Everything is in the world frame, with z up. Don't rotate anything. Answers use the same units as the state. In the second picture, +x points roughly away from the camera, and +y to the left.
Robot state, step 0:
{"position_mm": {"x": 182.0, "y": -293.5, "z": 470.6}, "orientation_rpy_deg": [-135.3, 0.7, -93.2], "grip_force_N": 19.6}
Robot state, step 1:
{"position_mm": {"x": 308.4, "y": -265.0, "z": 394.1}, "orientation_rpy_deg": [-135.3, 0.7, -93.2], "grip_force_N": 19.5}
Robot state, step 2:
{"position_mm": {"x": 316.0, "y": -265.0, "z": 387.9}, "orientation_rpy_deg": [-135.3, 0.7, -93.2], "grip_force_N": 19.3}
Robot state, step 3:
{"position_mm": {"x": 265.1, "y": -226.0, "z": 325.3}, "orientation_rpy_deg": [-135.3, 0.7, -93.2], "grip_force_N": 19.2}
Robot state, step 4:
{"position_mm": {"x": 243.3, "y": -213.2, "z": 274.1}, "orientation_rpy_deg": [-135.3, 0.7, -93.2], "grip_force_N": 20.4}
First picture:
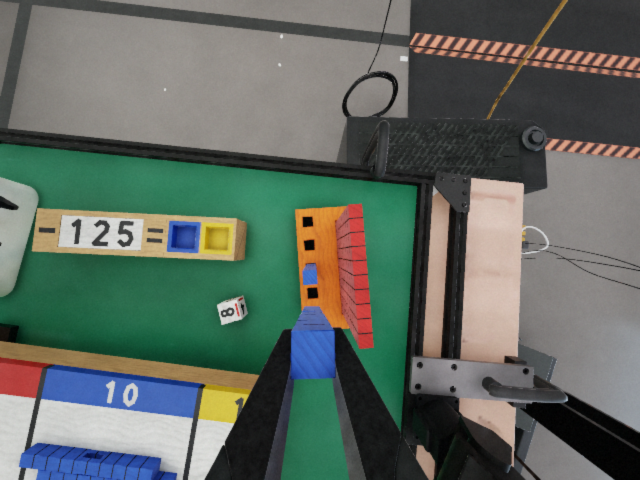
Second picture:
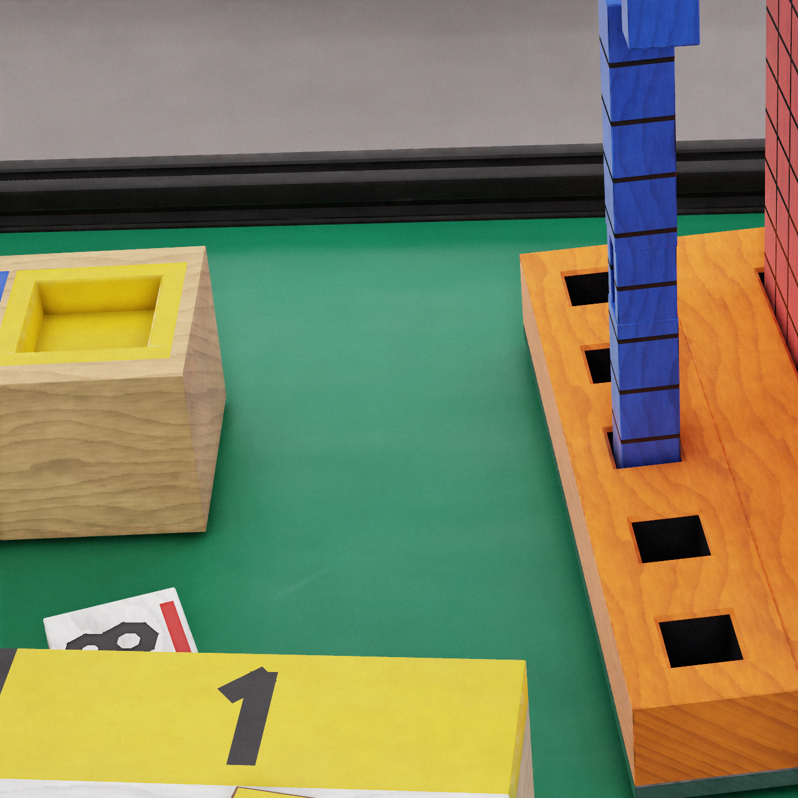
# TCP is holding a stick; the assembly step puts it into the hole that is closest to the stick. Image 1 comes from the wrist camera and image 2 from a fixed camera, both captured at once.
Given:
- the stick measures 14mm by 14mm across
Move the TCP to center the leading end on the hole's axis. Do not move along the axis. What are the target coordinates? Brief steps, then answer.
Now at {"x": 243.3, "y": -213.2, "z": 274.1}
Move by {"x": -2.8, "y": 0.2, "z": 0.0}
x: 243.3 - 2.8 = 240.5
y: -213.2 + 0.2 = -213.0
z: 274.1 + 0.0 = 274.1
Final answer: {"x": 240.5, "y": -213.0, "z": 274.1}

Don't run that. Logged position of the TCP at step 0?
{"x": 182.0, "y": -293.5, "z": 470.6}
